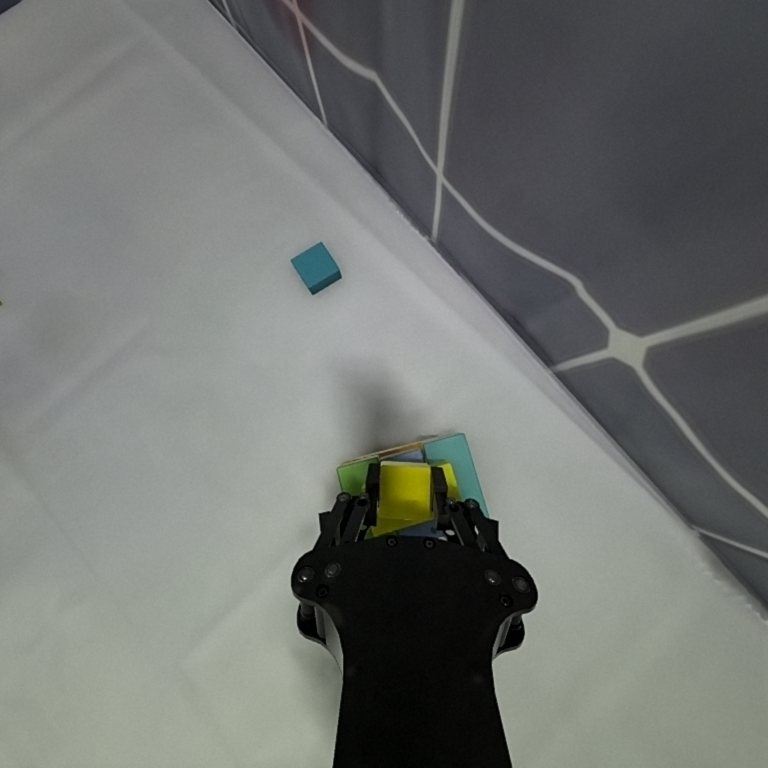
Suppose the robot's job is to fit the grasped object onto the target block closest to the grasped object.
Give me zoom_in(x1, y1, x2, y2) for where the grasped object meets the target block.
zoom_in(250, 390, 470, 610)
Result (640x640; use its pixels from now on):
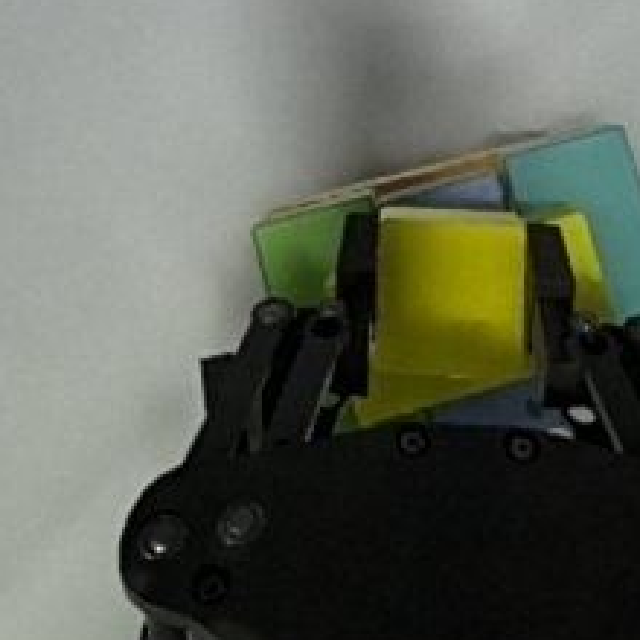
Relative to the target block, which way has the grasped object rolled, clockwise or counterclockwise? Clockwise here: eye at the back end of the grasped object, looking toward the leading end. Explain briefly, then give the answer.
Across its leading end, its midline runs from (378, 276) to (515, 284)
Matched to the target block, that would run from (380, 299) to (513, 261)
So it's rolled about 19° clockwise
Answer: clockwise
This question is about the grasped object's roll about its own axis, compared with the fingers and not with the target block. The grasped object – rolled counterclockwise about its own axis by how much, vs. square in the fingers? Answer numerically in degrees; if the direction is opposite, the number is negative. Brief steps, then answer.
Across its leading end, its midline runs from (378, 276) to (515, 284)
Square in the fingers, that would run from (378, 277) to (516, 283)
So it's rolled about 1° clockwise
Answer: -1
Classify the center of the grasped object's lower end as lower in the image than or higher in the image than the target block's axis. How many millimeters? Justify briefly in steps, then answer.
Leading end at (447, 280), target block at (472, 317)
Gap along the axis ≈ 2.7 mm
Pushed straight on, it lands at (446, 278)
Its miss has a component of 39.6 px up in the image
Scale that way ≈ 4.71 px/mm
Offset = 39.6 / 4.71 = 8.4 mm
Answer: 8.4 mm higher
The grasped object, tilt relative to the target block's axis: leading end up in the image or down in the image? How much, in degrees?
2° up
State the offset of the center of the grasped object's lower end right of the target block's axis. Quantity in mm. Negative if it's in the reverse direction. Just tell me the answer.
-5.7
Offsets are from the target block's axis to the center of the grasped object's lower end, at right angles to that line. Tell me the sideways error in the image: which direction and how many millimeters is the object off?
Left, 5.7 mm
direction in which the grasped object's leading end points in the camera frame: [0.02, 0.09, 1.00]
